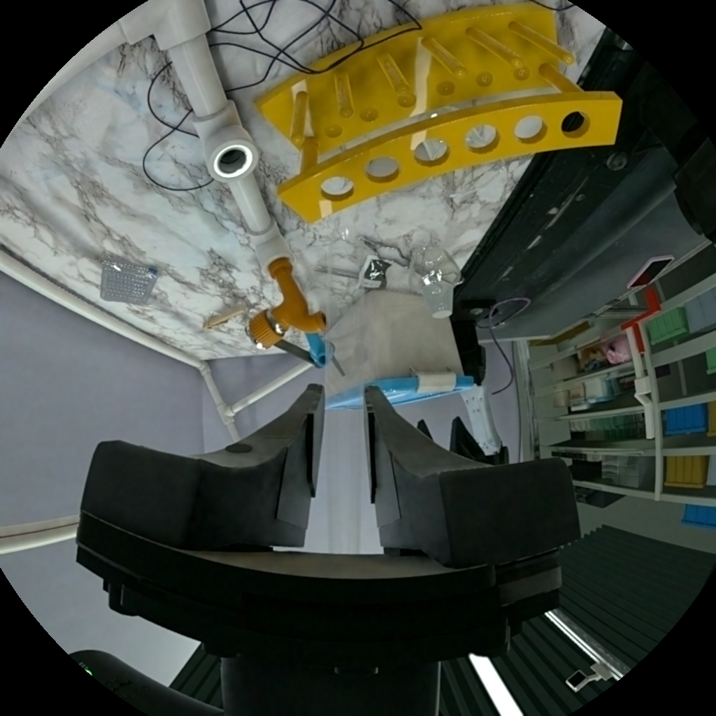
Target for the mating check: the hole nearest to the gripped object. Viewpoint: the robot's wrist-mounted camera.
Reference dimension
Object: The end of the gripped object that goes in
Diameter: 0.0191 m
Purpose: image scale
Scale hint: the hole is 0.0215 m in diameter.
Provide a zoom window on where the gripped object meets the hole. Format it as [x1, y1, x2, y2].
[220, 110, 480, 370]
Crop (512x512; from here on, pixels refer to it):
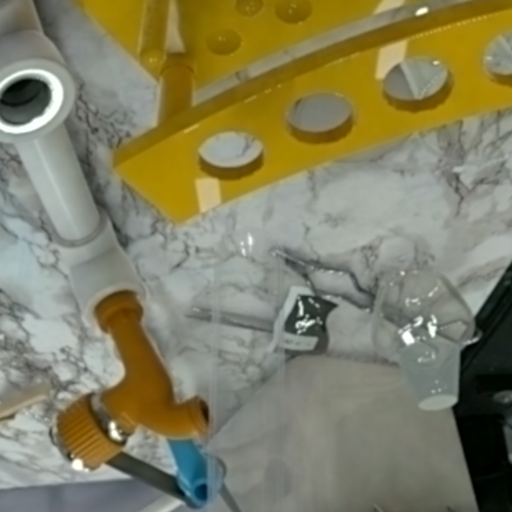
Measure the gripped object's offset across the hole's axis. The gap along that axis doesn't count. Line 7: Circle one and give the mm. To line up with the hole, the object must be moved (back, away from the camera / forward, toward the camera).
Back, away from the camera, 3.3 mm
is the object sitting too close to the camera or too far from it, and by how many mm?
too close to the camera, 3.3 mm
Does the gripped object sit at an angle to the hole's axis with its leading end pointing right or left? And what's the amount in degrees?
Right, 6°
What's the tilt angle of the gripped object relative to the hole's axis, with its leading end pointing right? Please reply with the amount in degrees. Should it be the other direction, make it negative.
+6
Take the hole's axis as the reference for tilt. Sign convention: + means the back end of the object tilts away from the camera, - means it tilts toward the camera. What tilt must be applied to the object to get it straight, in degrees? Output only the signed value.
-12
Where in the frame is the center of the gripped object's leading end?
(250, 230)
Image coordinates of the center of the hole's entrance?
(231, 157)
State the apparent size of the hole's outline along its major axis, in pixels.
68 px
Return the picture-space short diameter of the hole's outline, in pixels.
47 px
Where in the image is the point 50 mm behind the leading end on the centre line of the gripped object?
(246, 399)
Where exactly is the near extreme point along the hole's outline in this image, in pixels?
(229, 132)
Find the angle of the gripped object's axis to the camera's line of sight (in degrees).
62°
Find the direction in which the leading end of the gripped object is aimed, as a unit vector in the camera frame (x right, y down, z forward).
[0.01, -1.00, 0.03]
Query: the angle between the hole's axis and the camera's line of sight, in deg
43°
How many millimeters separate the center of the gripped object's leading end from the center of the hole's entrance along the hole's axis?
36.1 mm
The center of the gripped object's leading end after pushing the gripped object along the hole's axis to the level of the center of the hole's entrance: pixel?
(242, 149)
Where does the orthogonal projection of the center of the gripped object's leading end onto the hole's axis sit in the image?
(237, 239)
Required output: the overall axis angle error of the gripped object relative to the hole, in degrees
13°
